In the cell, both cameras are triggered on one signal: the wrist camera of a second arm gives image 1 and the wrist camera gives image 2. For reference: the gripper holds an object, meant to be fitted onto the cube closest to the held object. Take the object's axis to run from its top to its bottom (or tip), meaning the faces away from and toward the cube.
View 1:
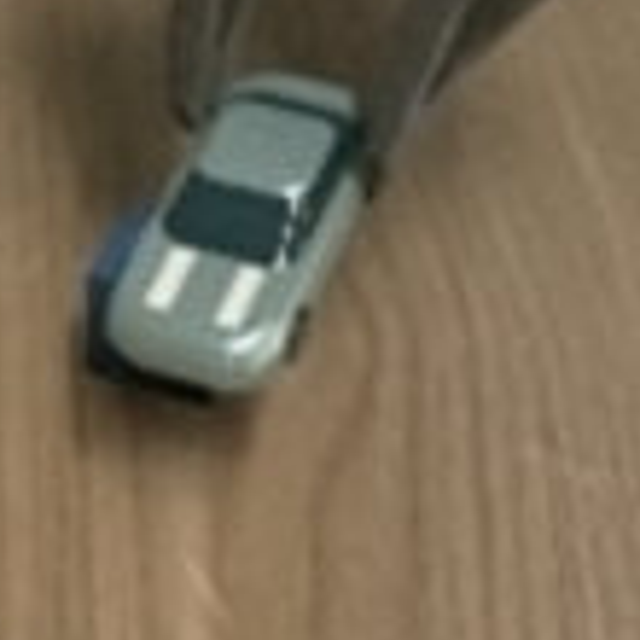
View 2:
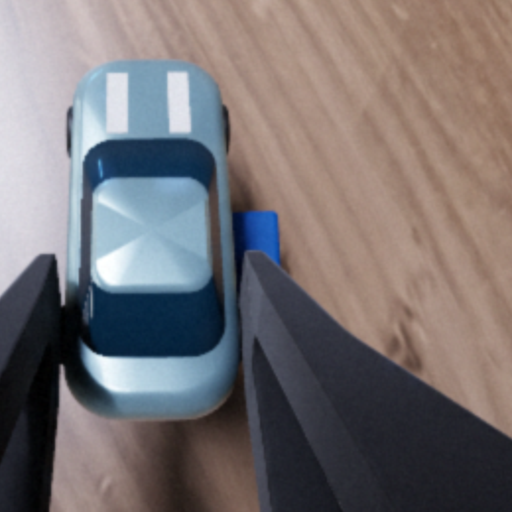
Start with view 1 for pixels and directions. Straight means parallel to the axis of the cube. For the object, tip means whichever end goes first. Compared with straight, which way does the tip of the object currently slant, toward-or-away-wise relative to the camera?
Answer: Away from the camera

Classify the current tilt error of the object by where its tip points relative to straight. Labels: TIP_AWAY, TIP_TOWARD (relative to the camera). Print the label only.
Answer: TIP_AWAY

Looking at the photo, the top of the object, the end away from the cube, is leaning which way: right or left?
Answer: left

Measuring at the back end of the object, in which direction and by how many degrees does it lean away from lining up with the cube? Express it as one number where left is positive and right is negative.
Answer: +4°

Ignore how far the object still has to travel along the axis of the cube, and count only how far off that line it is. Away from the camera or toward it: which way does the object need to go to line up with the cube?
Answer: away

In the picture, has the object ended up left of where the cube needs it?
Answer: No
